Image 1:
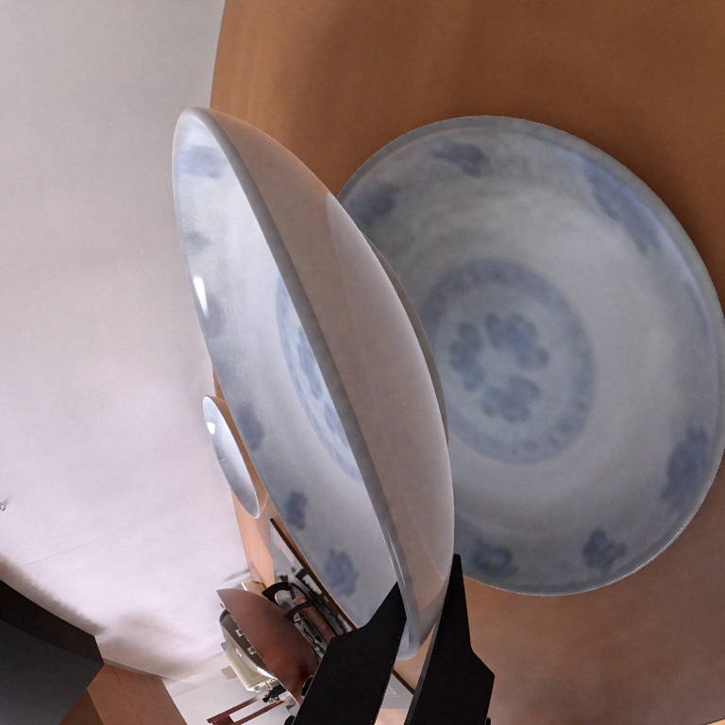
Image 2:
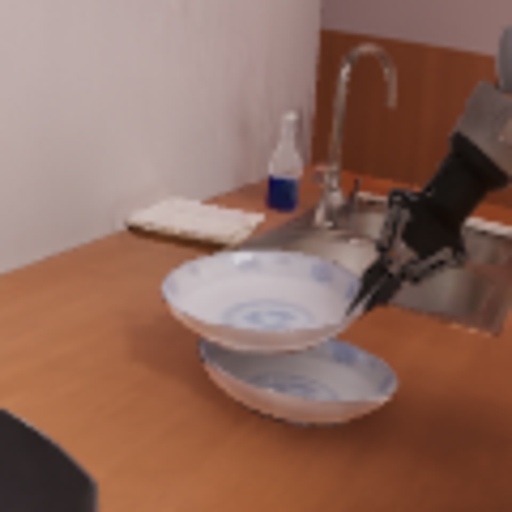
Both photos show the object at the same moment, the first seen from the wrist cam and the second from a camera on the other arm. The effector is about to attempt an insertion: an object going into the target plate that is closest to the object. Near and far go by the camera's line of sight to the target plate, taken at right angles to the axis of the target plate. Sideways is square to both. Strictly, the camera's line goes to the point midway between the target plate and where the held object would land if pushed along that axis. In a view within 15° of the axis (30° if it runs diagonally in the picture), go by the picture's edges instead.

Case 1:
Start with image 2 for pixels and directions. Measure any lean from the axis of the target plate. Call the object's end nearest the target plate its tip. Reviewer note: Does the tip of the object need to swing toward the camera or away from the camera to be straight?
The tip needs to swing 7° toward the camera.
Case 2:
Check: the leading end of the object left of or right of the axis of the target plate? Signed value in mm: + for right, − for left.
-37.4
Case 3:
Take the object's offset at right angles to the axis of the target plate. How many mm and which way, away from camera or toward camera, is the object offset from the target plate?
4.9 mm away from the camera.
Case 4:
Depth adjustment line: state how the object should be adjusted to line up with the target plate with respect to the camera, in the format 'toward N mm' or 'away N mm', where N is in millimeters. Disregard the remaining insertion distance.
toward 4.9 mm
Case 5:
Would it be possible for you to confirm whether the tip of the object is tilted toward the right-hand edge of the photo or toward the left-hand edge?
It is tilted toward the right-hand edge.
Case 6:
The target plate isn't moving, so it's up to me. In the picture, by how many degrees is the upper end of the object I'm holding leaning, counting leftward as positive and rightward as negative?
7°
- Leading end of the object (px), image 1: (338, 367)
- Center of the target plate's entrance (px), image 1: (447, 393)
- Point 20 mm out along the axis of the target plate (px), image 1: (412, 412)
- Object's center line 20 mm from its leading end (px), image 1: (293, 385)
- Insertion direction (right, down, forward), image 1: [0.77, -0.27, 0.58]
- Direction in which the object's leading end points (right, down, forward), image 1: [0.84, -0.34, 0.43]
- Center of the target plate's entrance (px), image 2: (298, 359)
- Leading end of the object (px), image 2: (265, 327)
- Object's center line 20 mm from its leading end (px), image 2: (265, 307)
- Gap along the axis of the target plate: 24.3 mm
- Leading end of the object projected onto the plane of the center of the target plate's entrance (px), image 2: (261, 351)
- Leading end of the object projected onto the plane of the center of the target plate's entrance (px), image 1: (382, 352)
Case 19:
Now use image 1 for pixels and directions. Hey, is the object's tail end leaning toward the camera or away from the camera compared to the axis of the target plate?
Away
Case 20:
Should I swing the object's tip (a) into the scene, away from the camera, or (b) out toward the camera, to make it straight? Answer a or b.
a
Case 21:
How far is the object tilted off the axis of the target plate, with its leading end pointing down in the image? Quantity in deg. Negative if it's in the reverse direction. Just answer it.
-1
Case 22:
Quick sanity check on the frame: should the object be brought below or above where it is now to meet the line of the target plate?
Below
